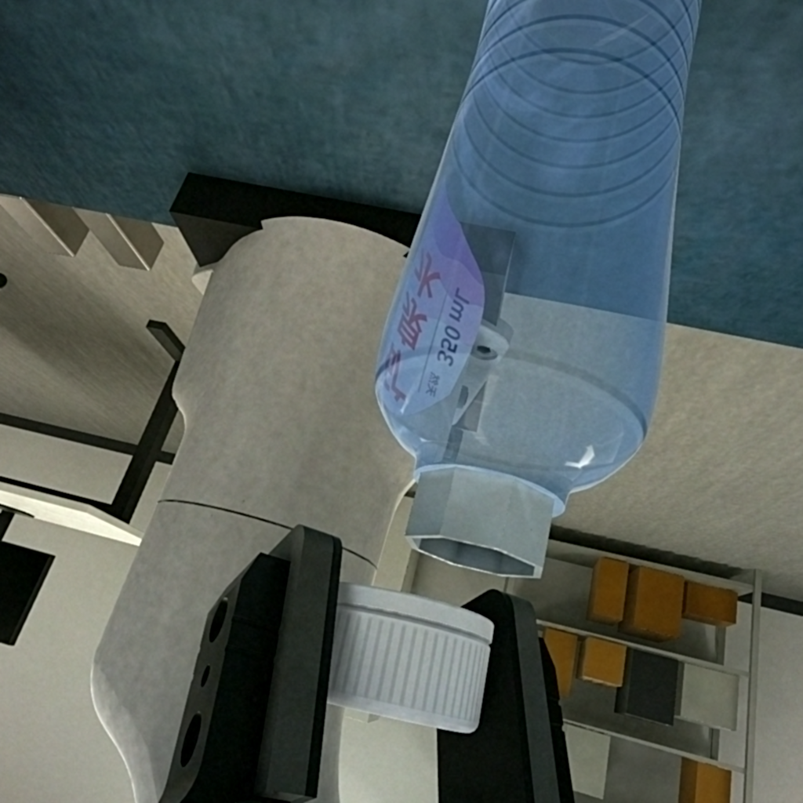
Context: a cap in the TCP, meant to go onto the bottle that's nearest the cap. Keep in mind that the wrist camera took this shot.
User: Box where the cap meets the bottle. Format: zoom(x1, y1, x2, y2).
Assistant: zoom(210, 340, 640, 770)
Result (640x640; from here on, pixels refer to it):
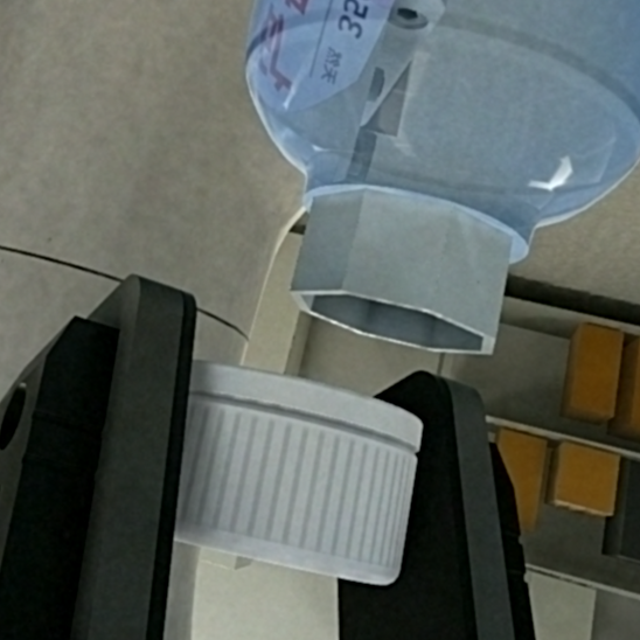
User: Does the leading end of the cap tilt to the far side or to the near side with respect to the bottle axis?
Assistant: Far side
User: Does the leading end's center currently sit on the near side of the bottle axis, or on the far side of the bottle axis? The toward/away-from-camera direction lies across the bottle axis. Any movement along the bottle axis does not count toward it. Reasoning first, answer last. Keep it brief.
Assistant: Leading end at (280, 394), bottle at (392, 323)
Gap along the axis ≈ 12.6 mm
Pushed straight on, it lands at (307, 288)
Its miss has a component of 12.3 px to the near side
Scale that way ≈ 1.57 px/mm
Offset = 12.3 / 1.57 = 7.8 mm
Final answer: Near side
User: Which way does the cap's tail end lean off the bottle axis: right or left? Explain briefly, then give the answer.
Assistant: Leading end at (280, 394)
10 mm back along its center line: (262, 485)
If it were straight, that would be at (258, 484)
The difference has a component of 4.8 px right
At about 8.97 px/mm, that's 4.8 / 8.97 = 0.5 mm
Its tail end leans asin(0.5 / 10) = 3° that way, so its leading end points left
Final answer: Right
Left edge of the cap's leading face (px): (143, 364)
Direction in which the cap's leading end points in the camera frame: [0.20, -0.89, 0.41]
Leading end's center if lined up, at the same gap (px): (370, 424)
